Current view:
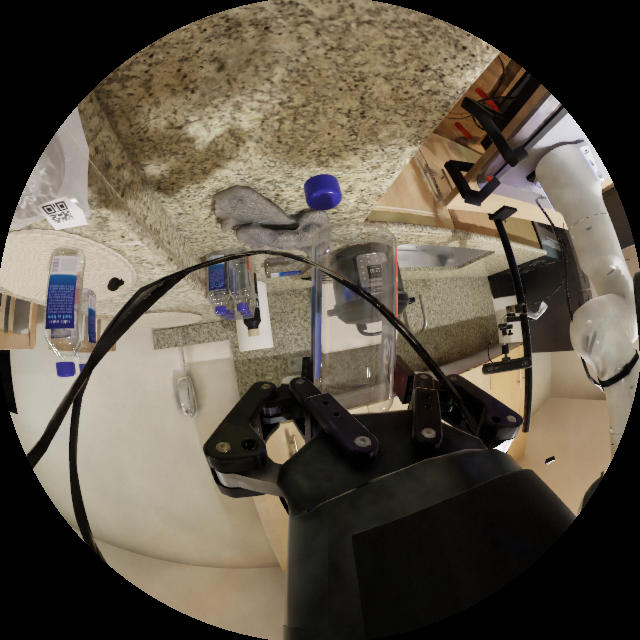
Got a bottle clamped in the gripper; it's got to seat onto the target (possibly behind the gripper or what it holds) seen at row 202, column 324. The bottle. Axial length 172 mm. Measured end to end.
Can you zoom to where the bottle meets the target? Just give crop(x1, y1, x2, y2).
crop(190, 130, 410, 350)
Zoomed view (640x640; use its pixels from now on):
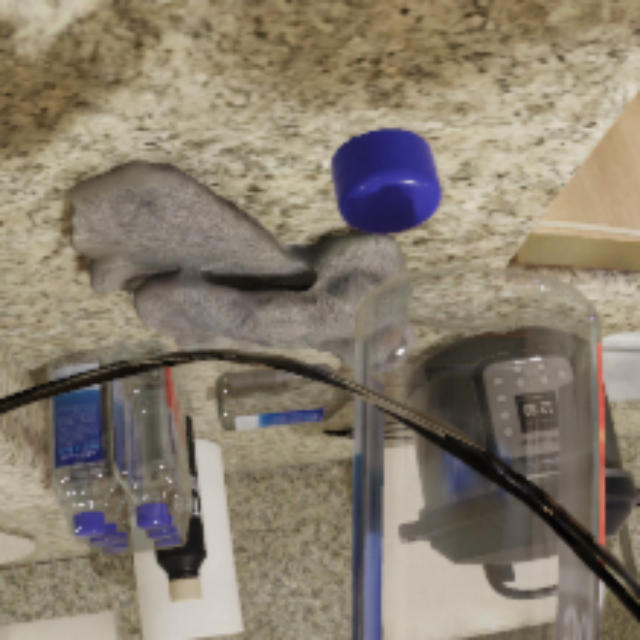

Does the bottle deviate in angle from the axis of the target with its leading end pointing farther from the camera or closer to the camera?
closer

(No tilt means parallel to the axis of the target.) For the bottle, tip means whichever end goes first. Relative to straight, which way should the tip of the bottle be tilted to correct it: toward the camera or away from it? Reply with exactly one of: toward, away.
away

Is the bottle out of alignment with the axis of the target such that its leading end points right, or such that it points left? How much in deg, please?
11° right

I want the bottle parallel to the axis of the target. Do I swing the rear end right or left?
right
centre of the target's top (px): [392, 211]
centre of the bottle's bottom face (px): [474, 300]
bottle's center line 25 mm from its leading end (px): [476, 389]
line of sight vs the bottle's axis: 69°
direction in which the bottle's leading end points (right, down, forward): [0.01, -1.00, -0.02]
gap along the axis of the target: 34 mm
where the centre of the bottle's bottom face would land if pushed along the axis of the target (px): [450, 200]
